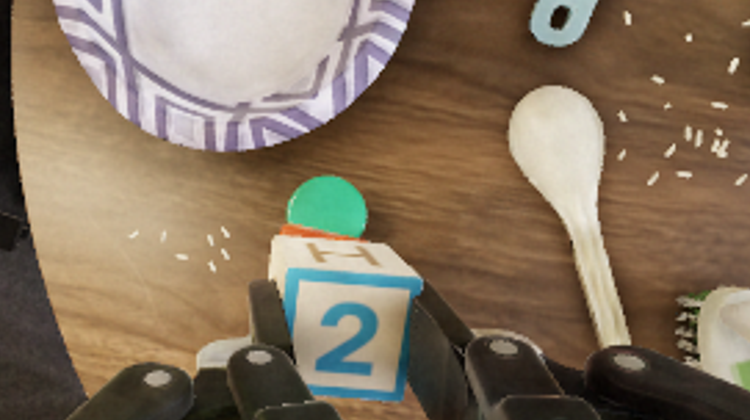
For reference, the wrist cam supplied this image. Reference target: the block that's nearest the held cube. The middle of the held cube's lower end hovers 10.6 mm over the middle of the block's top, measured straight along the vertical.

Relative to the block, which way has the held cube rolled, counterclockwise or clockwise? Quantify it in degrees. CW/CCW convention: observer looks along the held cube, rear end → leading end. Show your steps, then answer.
Across its leading end, its midline runs from (266, 288) to (379, 297)
Matched to the block, that would run from (267, 281) to (378, 305)
So it's rolled about 8° counterclockwise
Answer: Counterclockwise, 8 deg
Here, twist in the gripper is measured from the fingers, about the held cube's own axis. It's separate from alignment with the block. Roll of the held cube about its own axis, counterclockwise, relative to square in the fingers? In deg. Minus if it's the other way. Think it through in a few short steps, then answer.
Across its leading end, its midline runs from (266, 288) to (379, 297)
Square in the fingers, that would run from (266, 295) to (380, 291)
So it's rolled about 7° clockwise
Answer: -7
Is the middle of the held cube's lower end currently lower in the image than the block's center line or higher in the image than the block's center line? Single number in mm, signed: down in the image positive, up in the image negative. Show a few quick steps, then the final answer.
Leading end at (323, 293), block at (321, 286)
Gap along the axis ≈ 10.6 mm
Pushed straight on, it lands at (321, 288)
Its miss has a component of 2.1 px down in the image
Scale that way ≈ 3.5 px/mm
Offset = 2.1 / 3.5 = 0.6 mm
Answer: 0.6
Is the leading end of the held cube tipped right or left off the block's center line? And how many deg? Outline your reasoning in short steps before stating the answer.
Leading end at (323, 293)
30 mm back along its center line: (346, 336)
If it were straight, that would be at (327, 309)
The difference has a component of 19.4 px right
At about 4.55 px/mm, that's 19.4 / 4.55 = 4.3 mm
Its rear end leans asin(4.3 / 30) = 8° that way, so its leading end points left
Answer: Left, 8 deg
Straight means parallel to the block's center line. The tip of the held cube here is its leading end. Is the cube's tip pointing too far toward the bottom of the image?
No
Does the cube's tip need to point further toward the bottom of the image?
Yes
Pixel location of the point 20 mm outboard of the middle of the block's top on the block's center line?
(324, 295)
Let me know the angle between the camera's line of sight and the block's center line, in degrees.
6 deg
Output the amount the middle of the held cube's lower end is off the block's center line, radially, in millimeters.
0.6 mm
